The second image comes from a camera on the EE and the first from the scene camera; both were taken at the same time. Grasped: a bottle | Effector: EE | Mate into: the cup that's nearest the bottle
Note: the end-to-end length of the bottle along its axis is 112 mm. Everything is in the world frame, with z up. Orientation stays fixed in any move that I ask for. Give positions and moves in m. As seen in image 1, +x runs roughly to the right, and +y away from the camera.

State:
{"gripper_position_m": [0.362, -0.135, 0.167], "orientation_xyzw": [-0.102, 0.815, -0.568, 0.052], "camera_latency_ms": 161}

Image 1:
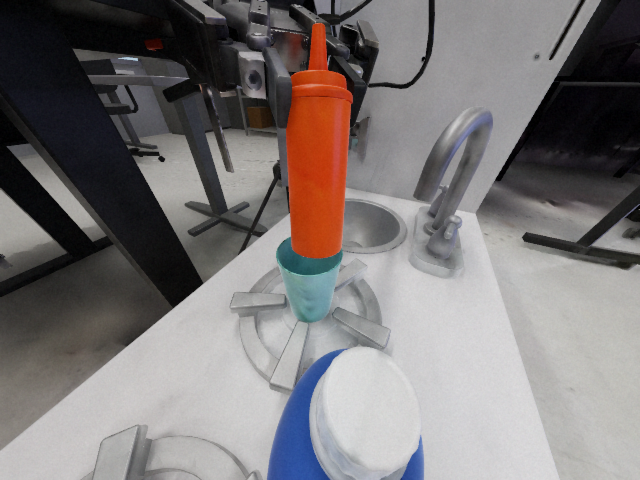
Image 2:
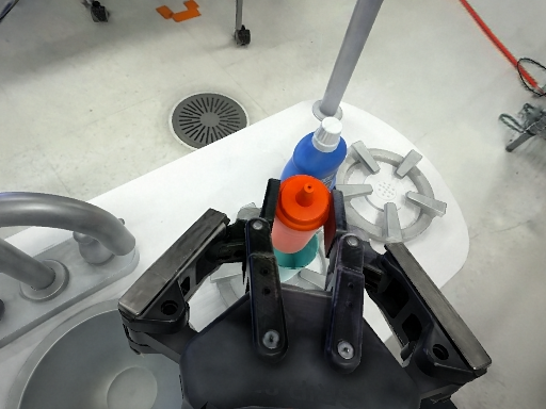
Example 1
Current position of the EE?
[0.362, -0.135, 0.167]
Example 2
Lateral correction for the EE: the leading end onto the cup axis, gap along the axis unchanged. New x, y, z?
[0.357, -0.132, 0.167]
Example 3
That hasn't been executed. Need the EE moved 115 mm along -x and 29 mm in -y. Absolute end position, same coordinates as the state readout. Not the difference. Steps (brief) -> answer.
Now at [0.362, -0.135, 0.167]
Move by [-0.115, -0.029, 0.000]
x: 0.362 - 0.115 = 0.247
y: -0.135 - 0.029 = -0.164
z: 0.167 + 0.000 = 0.167
Answer: [0.247, -0.164, 0.167]
